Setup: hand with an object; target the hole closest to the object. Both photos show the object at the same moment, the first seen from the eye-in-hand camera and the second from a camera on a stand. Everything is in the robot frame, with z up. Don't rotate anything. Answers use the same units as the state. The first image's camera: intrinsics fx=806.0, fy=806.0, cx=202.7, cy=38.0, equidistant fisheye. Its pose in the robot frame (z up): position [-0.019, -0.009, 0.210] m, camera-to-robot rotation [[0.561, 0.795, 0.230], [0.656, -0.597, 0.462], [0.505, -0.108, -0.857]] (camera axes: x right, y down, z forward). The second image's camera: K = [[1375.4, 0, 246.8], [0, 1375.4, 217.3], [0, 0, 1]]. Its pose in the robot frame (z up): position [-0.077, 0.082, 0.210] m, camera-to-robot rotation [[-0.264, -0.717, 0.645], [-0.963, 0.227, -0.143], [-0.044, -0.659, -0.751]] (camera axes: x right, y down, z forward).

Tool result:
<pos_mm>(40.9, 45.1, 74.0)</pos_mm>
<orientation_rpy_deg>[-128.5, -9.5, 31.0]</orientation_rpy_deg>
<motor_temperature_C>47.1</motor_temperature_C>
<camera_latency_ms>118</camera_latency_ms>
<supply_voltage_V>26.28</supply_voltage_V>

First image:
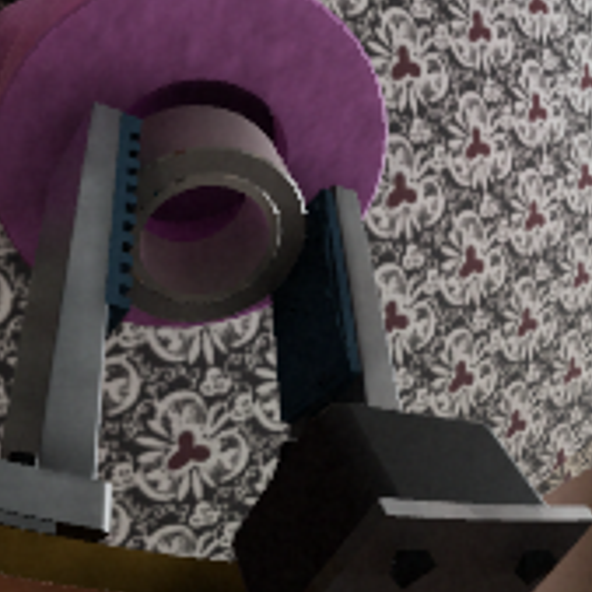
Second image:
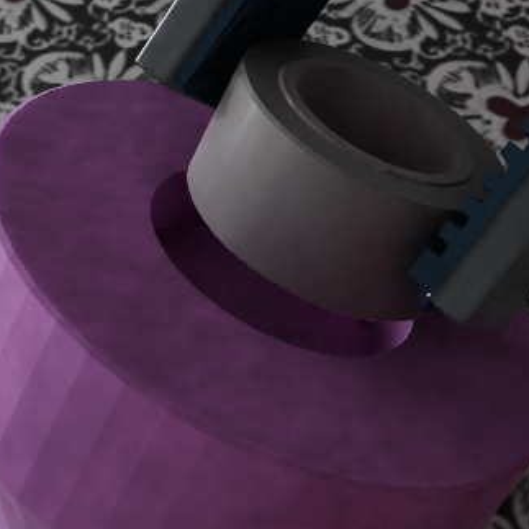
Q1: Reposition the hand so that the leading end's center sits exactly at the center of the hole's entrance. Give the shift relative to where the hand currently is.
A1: (-1.9, 5.2, -1.9)
